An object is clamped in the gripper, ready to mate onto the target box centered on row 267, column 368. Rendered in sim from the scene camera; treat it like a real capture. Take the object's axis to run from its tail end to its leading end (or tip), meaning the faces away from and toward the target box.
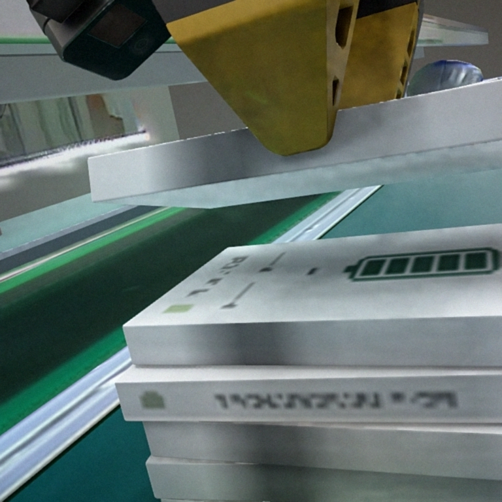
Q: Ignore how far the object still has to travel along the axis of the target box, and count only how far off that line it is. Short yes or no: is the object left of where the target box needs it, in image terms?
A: Yes

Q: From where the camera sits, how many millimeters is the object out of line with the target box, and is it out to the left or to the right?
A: 2 mm, to the left

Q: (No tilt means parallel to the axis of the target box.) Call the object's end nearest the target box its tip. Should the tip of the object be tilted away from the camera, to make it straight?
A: Yes

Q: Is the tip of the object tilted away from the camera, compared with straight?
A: No

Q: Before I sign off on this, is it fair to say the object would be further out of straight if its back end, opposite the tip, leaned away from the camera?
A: Yes

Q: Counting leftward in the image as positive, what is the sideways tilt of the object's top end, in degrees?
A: -2.4°

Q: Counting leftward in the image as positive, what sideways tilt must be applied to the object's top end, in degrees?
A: 2.4°

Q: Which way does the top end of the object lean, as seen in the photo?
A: Right

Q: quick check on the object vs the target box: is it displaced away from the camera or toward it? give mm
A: away from the camera, 6 mm

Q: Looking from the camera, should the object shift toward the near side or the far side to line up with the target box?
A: Near side
